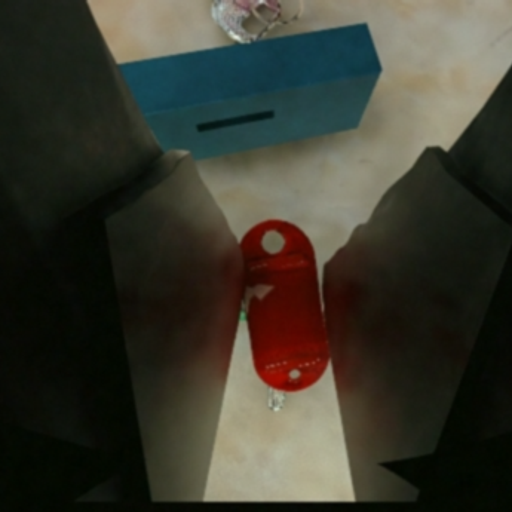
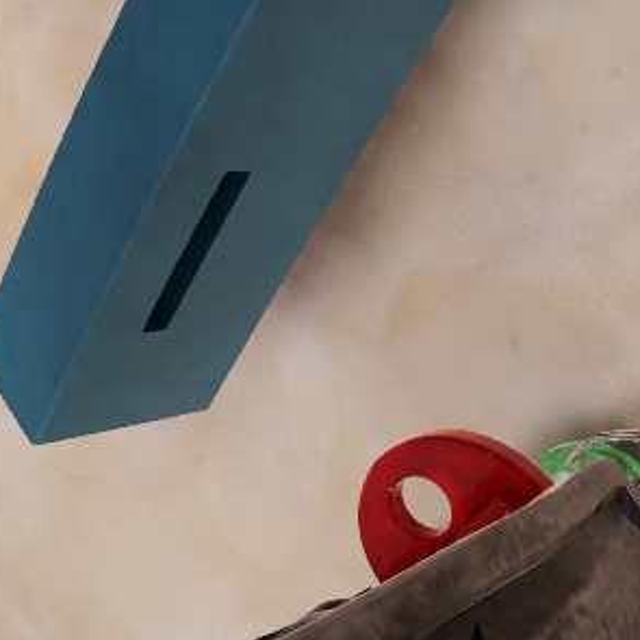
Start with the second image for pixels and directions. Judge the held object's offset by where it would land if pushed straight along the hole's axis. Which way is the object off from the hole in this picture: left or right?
right

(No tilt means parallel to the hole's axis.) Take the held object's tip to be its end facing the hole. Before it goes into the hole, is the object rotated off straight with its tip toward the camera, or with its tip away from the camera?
It's rotated with its tip toward the camera.

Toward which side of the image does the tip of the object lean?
Left

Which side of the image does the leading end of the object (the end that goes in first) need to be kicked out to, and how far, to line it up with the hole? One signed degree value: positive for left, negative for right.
-3°

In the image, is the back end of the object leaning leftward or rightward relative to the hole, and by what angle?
Rightward, 3°

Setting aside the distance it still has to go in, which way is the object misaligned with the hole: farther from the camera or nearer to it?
Nearer

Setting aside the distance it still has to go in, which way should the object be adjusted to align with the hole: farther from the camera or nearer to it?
Farther

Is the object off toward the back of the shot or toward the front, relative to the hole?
Toward the front
